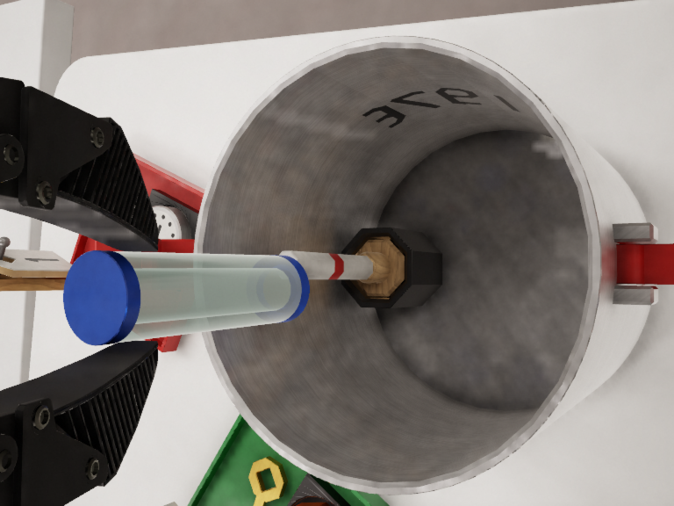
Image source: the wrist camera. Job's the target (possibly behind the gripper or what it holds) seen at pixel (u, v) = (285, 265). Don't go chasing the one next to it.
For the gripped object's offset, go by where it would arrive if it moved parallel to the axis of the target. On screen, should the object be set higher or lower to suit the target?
higher
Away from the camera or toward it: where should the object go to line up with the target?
Toward it
